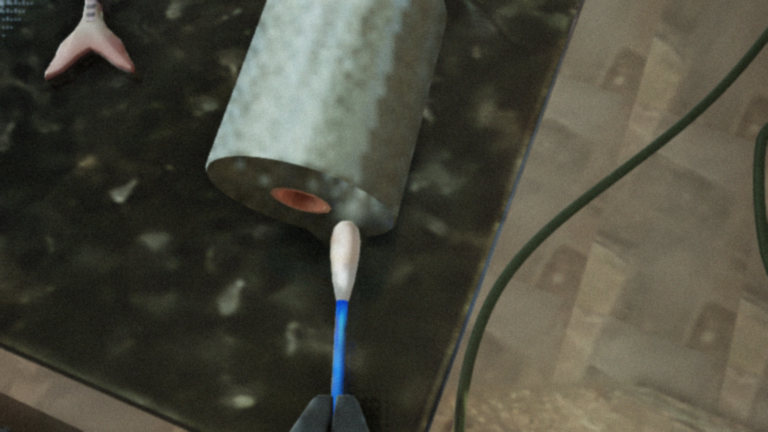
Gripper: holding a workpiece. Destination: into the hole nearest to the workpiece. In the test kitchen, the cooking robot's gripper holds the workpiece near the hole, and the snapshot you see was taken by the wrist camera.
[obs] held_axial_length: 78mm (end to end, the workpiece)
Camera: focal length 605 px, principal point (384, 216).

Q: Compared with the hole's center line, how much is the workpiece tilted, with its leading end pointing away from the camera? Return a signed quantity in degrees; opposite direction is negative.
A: 7
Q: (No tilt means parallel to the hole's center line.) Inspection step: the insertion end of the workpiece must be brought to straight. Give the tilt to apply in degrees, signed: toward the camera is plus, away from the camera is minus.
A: 7°
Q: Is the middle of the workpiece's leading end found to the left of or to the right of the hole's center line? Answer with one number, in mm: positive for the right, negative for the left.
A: 9.9
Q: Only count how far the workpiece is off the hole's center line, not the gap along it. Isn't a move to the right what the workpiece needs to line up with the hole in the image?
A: No
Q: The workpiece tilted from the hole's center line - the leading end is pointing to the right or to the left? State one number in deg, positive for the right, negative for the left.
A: -11
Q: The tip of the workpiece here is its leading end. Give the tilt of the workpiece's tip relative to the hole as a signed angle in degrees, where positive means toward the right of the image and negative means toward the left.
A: -11°
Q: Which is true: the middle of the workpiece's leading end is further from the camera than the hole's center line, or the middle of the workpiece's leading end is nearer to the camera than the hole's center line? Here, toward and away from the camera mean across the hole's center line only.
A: further
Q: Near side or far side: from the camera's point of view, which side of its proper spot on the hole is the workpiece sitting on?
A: Far side
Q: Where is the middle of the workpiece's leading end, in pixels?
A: (346, 221)
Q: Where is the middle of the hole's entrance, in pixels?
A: (300, 201)
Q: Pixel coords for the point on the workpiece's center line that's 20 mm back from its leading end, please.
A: (341, 319)
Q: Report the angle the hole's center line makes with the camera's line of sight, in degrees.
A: 72
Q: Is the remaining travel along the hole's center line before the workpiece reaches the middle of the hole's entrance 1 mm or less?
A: yes
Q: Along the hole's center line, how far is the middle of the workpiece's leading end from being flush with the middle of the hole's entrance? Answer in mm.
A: 0.7 mm
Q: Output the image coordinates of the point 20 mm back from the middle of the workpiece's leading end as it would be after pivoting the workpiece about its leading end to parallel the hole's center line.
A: (319, 318)
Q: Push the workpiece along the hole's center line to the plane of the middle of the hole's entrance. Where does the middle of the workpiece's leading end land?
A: (347, 218)
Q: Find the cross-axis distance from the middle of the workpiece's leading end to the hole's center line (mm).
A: 10.2
